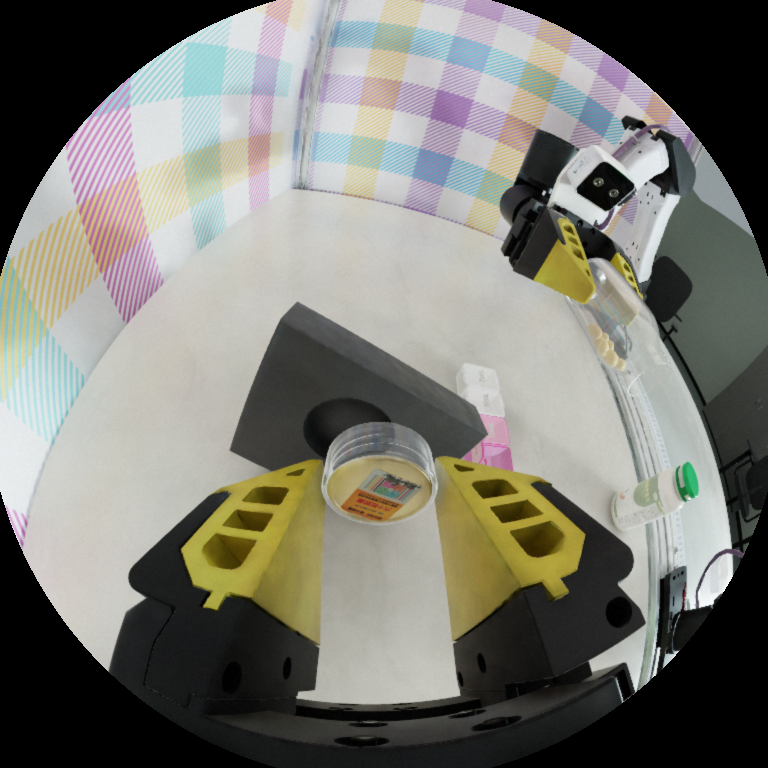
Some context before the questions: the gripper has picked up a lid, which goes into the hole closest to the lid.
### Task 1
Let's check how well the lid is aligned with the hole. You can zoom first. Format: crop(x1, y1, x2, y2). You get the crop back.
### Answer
crop(220, 300, 510, 590)
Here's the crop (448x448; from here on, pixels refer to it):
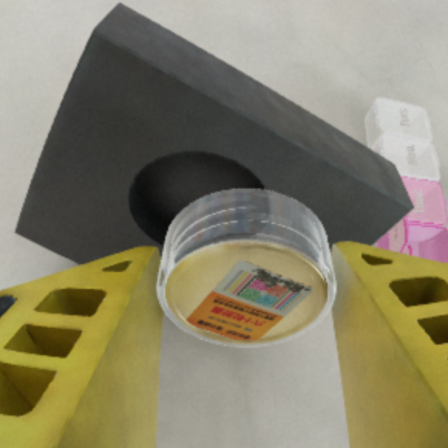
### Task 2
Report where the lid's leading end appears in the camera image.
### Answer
x=246, y=252
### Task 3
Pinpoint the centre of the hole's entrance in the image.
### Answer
x=198, y=209
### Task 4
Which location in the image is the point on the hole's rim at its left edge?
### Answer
x=128, y=203
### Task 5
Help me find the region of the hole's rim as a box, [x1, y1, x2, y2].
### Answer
[128, 151, 269, 255]
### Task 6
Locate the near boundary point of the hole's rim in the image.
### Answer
x=199, y=151
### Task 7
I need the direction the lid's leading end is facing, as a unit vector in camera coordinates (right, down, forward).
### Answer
[-0.02, -0.47, 0.88]
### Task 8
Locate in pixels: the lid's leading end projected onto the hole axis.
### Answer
x=192, y=260
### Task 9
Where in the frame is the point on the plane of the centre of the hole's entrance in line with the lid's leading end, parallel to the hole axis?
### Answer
x=246, y=200
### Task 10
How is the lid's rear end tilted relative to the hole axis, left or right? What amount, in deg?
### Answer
0 degrees
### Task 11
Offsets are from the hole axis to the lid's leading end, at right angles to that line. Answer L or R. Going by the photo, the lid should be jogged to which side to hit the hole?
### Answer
L
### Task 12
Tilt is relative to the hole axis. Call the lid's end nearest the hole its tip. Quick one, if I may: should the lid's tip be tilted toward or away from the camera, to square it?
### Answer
Toward
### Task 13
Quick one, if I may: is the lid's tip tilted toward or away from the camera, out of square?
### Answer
Away
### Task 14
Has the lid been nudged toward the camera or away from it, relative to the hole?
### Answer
Toward it
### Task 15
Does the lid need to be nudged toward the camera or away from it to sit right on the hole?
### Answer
Away from it
